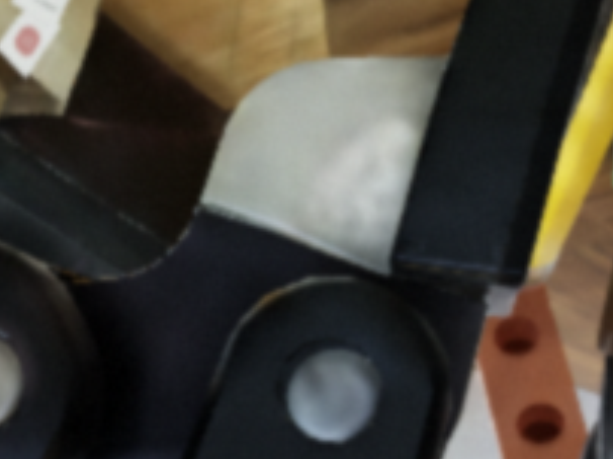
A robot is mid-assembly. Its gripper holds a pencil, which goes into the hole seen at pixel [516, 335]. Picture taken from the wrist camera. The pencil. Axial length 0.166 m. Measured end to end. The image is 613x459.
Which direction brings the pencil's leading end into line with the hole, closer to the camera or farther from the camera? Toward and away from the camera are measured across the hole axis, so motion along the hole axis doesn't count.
closer
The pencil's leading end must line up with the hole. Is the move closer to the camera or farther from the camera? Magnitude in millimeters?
6.6 mm closer
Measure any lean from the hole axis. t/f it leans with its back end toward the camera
true
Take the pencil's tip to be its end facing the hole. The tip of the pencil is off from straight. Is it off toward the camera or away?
away
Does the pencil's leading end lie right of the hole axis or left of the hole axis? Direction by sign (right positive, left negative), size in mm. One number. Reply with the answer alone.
2.5
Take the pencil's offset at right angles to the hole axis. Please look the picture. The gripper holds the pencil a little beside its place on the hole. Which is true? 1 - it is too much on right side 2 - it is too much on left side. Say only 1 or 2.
1
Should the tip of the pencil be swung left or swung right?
It should be swung right.
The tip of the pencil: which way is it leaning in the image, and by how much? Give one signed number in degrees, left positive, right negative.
6°
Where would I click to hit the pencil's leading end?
(525, 275)
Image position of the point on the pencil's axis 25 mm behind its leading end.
(540, 236)
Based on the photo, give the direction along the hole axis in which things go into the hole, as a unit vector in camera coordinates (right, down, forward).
[0.05, 0.58, 0.81]
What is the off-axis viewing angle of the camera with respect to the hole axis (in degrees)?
22
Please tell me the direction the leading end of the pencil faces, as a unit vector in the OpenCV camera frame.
[-0.07, 0.41, 0.91]
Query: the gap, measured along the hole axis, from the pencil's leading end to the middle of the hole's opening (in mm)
11.3
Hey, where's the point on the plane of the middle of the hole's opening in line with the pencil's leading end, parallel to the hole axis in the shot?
(527, 301)
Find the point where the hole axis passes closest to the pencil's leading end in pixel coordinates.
(514, 311)
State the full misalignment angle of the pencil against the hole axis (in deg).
13
